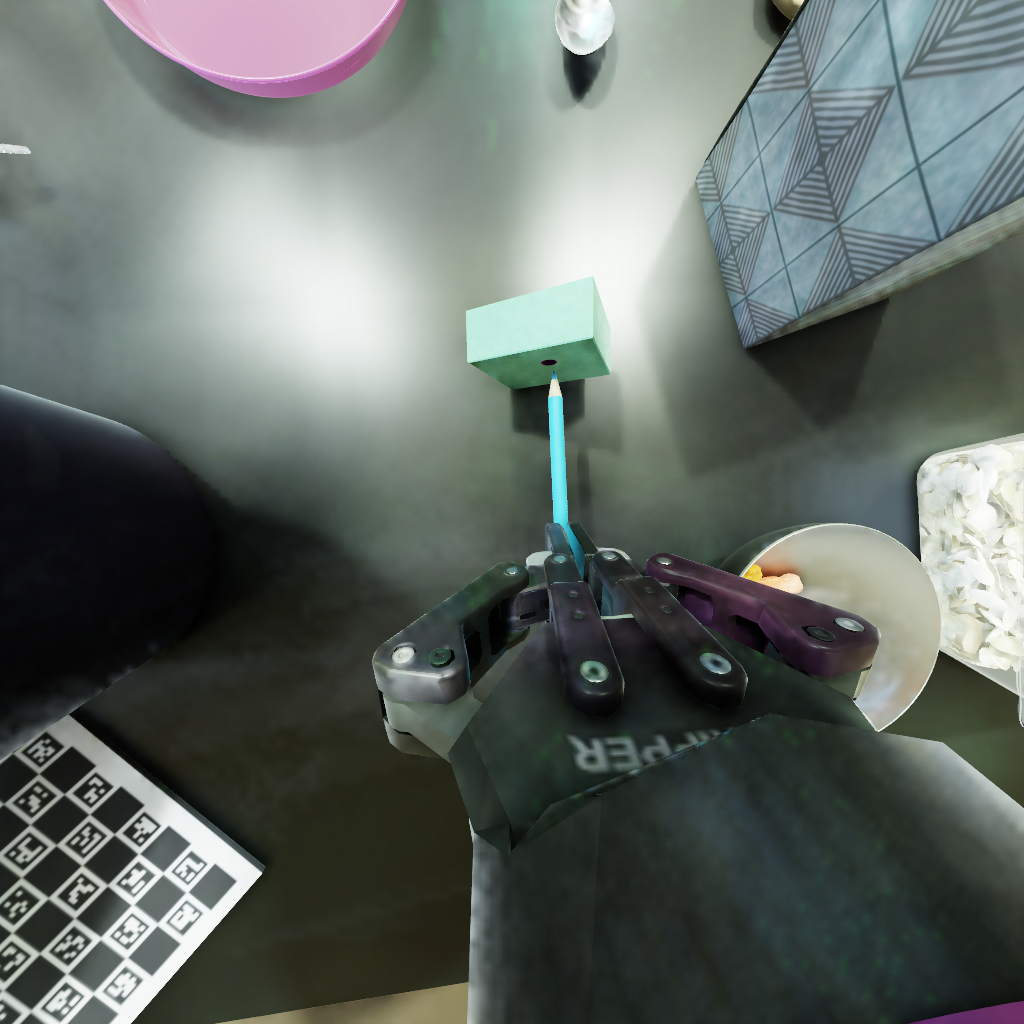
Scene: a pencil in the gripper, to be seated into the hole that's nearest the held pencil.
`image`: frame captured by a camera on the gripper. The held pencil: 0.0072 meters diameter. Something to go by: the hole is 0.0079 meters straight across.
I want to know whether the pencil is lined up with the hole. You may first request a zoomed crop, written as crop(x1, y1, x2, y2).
crop(510, 350, 610, 450)
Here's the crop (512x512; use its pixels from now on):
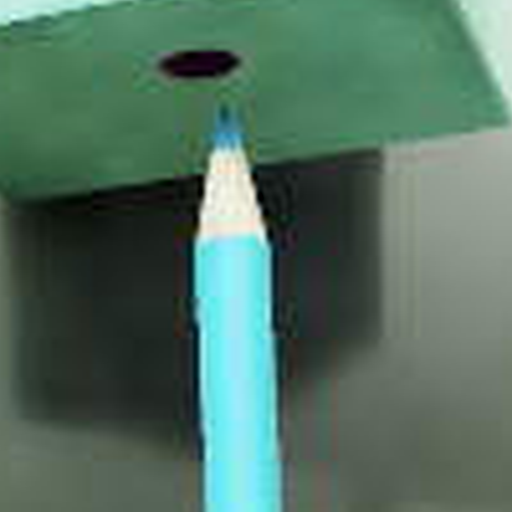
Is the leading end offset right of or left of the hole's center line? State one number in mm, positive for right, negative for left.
2.5
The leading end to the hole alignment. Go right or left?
Left
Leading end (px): (225, 105)
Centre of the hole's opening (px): (199, 64)
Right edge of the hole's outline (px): (239, 61)
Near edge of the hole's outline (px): (199, 49)
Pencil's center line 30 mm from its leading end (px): (238, 400)
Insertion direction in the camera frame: [-0.02, -1.00, -0.07]
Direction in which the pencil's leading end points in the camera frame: [-0.04, -1.00, 0.02]
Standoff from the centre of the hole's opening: 4.1 mm
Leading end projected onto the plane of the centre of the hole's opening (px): (224, 62)
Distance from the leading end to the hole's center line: 2.5 mm
